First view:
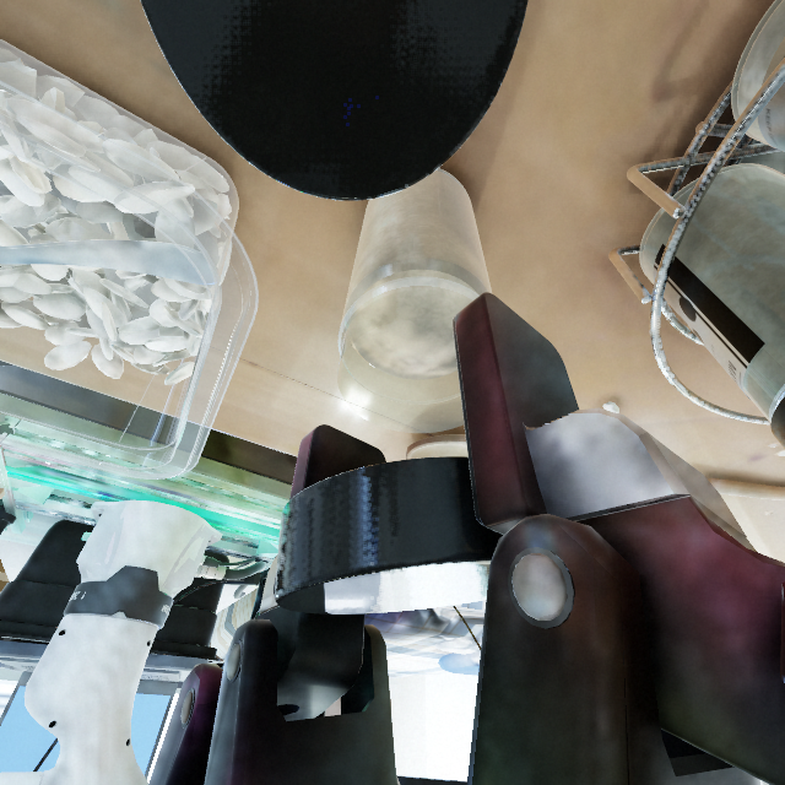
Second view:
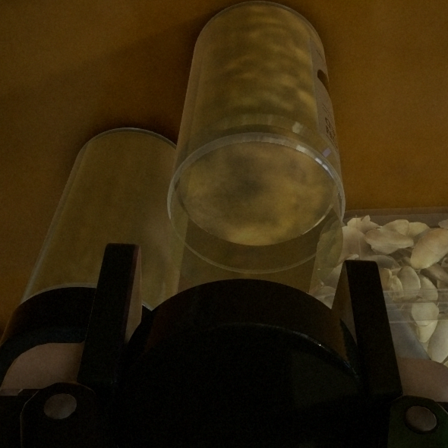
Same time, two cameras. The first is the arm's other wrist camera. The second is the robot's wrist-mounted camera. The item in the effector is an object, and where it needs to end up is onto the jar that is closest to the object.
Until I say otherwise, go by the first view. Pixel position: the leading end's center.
(413, 513)
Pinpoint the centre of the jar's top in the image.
(418, 386)
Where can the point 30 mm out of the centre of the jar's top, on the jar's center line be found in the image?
(420, 503)
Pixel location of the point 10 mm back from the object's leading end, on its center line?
(421, 576)
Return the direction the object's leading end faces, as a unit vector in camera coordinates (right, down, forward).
[-0.09, -0.81, 0.58]
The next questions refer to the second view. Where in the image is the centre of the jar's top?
(256, 244)
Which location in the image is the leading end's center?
(242, 375)
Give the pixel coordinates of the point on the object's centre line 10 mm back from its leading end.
(241, 415)
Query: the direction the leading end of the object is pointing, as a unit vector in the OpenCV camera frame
[-0.05, -0.43, 0.90]
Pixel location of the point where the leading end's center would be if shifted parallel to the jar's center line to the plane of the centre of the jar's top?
(248, 253)
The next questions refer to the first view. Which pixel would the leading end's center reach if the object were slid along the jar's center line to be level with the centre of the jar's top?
(414, 377)
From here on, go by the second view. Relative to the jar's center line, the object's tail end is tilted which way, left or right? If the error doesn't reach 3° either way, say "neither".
neither
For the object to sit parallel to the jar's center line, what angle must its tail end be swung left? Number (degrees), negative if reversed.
1
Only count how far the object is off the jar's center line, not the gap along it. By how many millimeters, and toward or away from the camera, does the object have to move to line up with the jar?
3 mm toward the camera.
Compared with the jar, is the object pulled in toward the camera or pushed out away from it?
Pushed out
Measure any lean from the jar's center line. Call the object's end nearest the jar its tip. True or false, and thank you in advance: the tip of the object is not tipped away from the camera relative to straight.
False
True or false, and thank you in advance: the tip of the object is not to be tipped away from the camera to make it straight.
True
